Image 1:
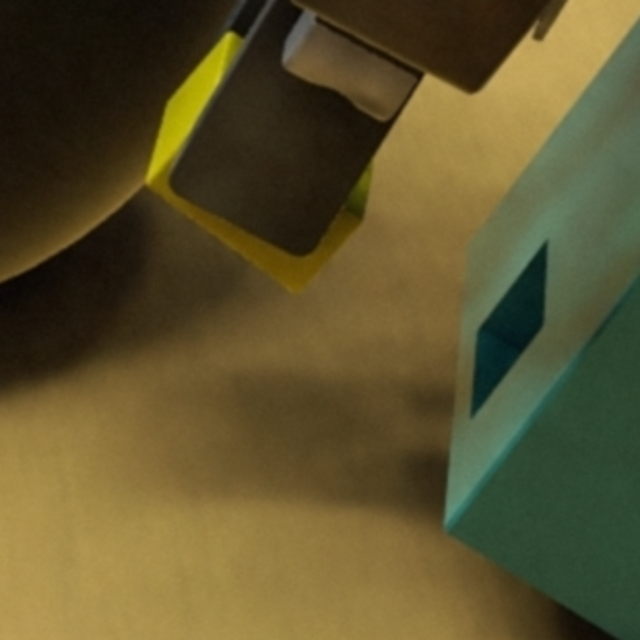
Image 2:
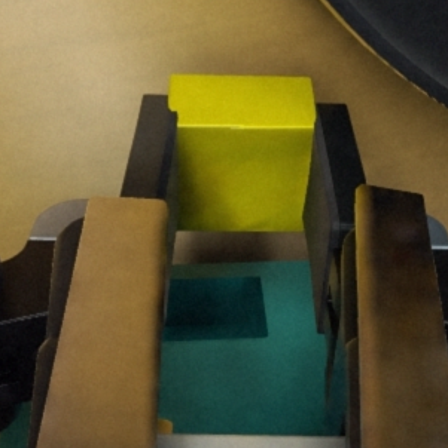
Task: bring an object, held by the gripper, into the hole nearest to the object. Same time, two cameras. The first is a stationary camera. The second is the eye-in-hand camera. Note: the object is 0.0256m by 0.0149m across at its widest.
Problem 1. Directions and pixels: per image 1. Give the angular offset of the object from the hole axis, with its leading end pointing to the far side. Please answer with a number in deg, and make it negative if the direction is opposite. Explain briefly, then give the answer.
Leading end at (339, 216)
20 mm back along its center line: (223, 131)
If it were straight, that would be at (216, 139)
The difference has a component of 0.7 px to the near side
At about 1.16 px/mm, that's 0.7 / 1.16 = 0.6 mm
Its back end leans asin(0.6 / 20) = 2° that way, so its leading end points to the far side
So: +2
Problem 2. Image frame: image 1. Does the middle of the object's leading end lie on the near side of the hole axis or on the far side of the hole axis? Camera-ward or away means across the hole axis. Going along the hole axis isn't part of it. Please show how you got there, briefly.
Image 1: leading end at (339, 216), hole at (509, 328)
Image 2: leading end at (236, 204), hole at (198, 308)
Let g be the gap along the axis, d the offset away from image 1's camera, and s the offset downward in image 1
s ≈ -0.6 mm
In image 1 it looks 27.8 mm out along the axis: 0.97 g + 0.23 d = 27.8
In image 2 it looks 7.3 mm across the axis (right is positive): 0.91 d - 0.42 s = 7.3
Solving: g = 26.8 mm, d = 7.7 mm
So: Far side
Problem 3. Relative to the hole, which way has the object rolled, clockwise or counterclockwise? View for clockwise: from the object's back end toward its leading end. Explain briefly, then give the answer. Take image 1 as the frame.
Across its leading end, its midline runs from (306, 253) to (372, 179)
Matched to the hole, that would run from (306, 255) to (373, 178)
So it's rolled about 3° clockwise
So: Clockwise
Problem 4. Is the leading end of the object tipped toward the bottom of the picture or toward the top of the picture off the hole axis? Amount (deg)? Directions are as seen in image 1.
Down, 4°
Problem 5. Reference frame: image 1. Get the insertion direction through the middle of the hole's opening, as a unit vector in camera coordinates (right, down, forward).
[0.83, 0.51, 0.24]
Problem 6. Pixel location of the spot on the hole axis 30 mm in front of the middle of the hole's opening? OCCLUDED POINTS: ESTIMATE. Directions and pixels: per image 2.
(199, 201)
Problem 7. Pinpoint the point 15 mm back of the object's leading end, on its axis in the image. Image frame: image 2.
(239, 147)
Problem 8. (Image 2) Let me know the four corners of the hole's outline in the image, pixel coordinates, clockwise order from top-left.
(132, 280), (260, 276), (268, 337), (130, 343)
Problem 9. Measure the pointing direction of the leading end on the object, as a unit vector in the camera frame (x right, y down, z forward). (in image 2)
[-0.05, 0.72, 0.69]
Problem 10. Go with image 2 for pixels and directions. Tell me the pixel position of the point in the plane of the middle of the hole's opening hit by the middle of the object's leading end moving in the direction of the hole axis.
(232, 298)
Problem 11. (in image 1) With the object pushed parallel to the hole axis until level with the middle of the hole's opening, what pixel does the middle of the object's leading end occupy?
(501, 318)
